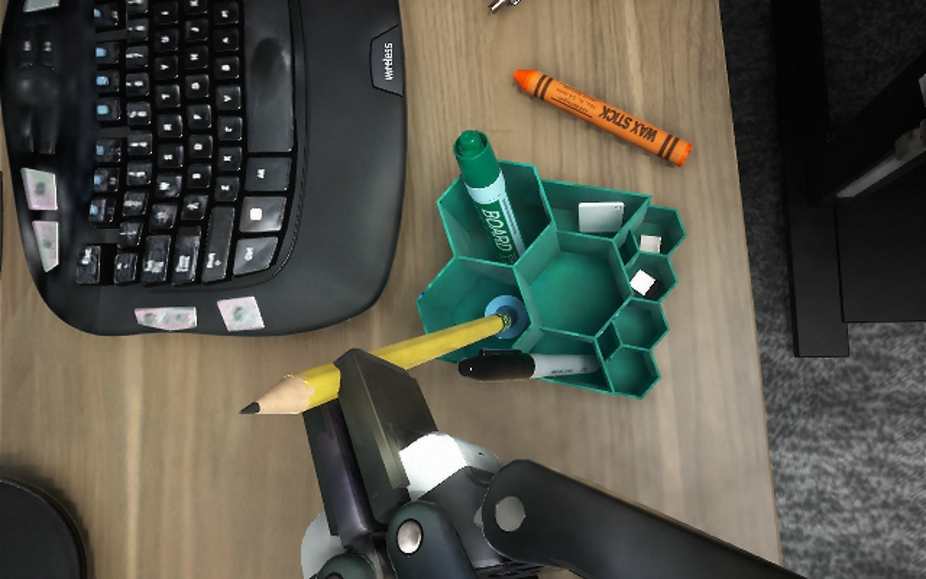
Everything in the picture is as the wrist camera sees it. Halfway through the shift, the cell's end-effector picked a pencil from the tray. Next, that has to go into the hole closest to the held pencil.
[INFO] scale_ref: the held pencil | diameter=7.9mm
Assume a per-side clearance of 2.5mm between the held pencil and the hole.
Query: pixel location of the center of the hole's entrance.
(506, 316)

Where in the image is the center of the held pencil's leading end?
(503, 320)

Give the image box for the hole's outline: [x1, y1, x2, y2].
[494, 305, 517, 328]

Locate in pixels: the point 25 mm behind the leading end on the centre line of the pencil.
(487, 326)

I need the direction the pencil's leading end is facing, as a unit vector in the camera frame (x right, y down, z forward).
[0.30, -0.04, 0.95]

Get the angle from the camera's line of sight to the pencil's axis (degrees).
15

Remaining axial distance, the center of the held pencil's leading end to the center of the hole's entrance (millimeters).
Unclear when looking along the axis: probably 86 to 125 mm. A side view would help.

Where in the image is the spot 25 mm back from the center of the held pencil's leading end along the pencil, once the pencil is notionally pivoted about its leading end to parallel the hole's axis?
(494, 316)

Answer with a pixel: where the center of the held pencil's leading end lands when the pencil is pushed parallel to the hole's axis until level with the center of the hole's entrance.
(524, 331)

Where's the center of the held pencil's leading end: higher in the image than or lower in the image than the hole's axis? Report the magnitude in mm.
8 mm lower

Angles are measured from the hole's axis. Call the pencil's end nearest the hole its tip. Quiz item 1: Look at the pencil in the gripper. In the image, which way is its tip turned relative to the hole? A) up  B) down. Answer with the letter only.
A

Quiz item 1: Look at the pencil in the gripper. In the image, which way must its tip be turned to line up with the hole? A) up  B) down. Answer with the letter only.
B

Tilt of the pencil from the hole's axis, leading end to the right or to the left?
Right
